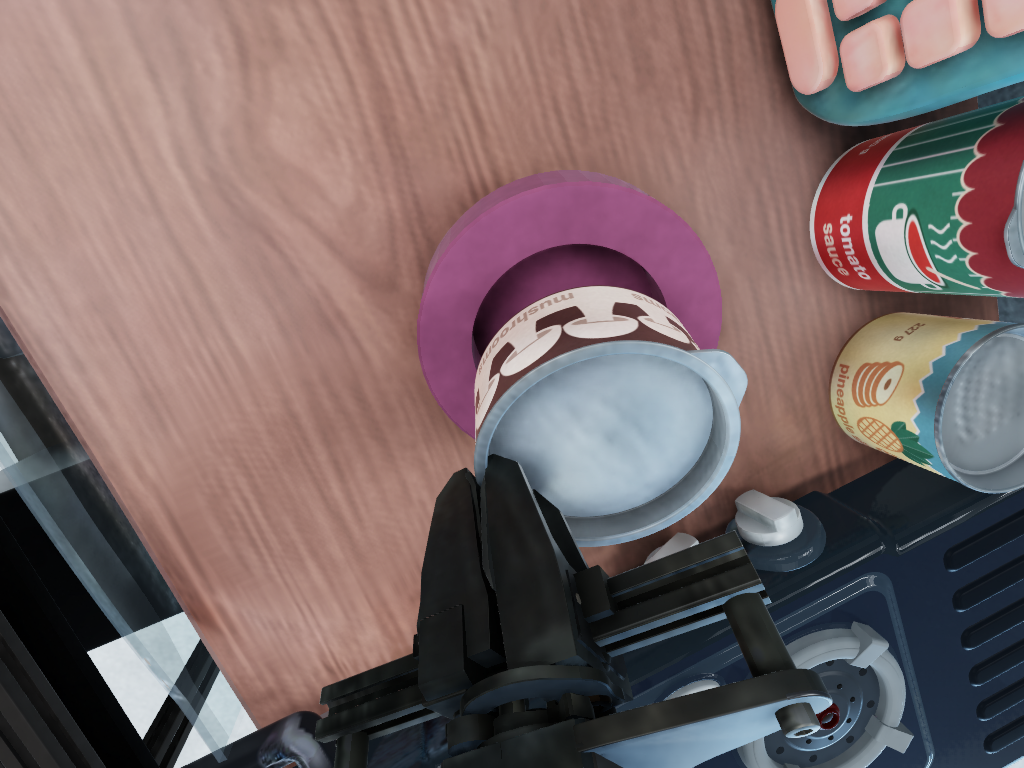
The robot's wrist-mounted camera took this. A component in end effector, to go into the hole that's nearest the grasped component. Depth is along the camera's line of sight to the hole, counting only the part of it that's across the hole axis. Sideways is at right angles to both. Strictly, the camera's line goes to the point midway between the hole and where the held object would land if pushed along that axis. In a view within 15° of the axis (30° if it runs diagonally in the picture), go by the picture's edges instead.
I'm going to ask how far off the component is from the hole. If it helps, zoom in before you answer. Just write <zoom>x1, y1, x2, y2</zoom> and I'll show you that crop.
<zoom>400, 140, 750, 490</zoom>
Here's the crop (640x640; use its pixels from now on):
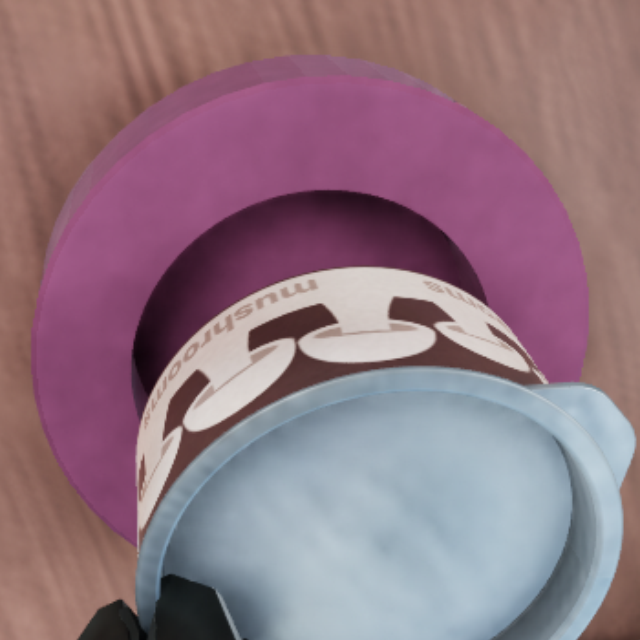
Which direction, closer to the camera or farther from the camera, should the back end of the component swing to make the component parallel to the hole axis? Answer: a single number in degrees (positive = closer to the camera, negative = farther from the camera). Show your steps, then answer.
If it were straight, the component would be seen about 32° from end-on
It's seen about 36° from end-on
Its back end leans 36 - 32 = 4° farther from the camera, so its leading end points closer to the camera
Final answer: 4
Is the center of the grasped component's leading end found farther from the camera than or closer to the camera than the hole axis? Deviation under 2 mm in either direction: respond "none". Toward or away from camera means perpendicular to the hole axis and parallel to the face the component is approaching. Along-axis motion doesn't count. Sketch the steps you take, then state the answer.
Leading end at [337, 450], hole at [312, 371]
Gap along the axis ≈ 27.0 mm
Pushed straight in, it lands at [311, 378]
Its miss has a component of 6.5 px farther from the camera
Scale that way ≈ 4.74 px/mm
Offset = 6.5 / 4.74 = 1.4 mm
Final answer: none
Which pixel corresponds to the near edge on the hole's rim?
[251, 204]
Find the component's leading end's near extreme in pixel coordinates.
[273, 279]
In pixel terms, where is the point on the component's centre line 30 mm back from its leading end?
[379, 573]
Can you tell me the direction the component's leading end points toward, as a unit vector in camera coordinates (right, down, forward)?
[-0.08, -0.56, 0.83]
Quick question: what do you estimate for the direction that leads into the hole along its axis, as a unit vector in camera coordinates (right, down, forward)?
[-0.06, -0.50, 0.87]
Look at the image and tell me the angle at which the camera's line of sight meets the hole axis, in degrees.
27°
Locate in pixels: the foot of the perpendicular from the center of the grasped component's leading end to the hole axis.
[339, 442]
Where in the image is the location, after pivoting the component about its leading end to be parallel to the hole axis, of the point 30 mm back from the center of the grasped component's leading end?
[377, 561]
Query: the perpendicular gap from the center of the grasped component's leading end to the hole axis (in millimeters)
1.6 mm
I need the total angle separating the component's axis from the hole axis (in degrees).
4°
